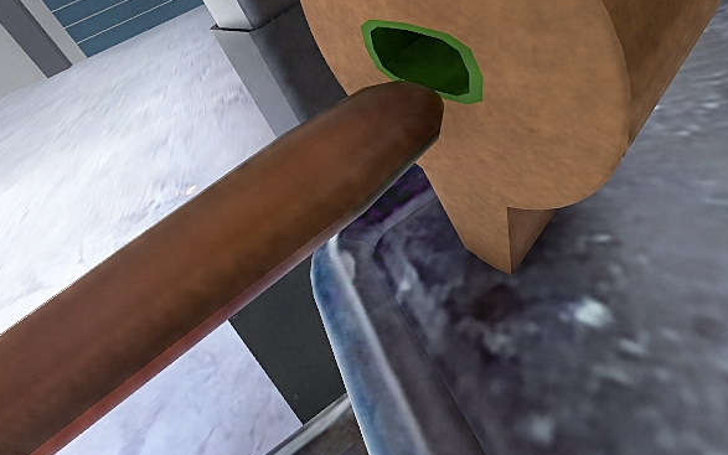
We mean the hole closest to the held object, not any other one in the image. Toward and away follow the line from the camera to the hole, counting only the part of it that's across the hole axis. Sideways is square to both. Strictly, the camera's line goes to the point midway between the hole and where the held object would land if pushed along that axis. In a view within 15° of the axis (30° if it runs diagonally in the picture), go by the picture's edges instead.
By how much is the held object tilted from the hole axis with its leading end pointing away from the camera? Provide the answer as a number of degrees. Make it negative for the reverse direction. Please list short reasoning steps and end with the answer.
If it were straight, the held object would be seen about 59° from end-on
It's seen about 56° from end-on
Its back end leans 59 - 56 = 3° toward the camera, so its leading end points away from the camera
Final answer: 3
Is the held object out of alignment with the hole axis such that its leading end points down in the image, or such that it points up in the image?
Down
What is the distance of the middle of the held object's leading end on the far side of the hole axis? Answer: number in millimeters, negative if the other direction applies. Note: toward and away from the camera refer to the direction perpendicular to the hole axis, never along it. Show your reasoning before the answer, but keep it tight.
Leading end at (422, 93), hole at (416, 60)
Gap along the axis ≈ 9.5 mm
Pushed straight in, it lands at (456, 63)
Its miss has a component of 28.6 px toward the camera
Scale that way ≈ 3.09 px/mm
Offset = 28.6 / 3.09 = 9.3 mm
Final answer: -9.3
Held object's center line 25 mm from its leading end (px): (302, 182)
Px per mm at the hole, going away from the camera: 2.8
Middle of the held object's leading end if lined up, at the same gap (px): (383, 86)
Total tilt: 5°
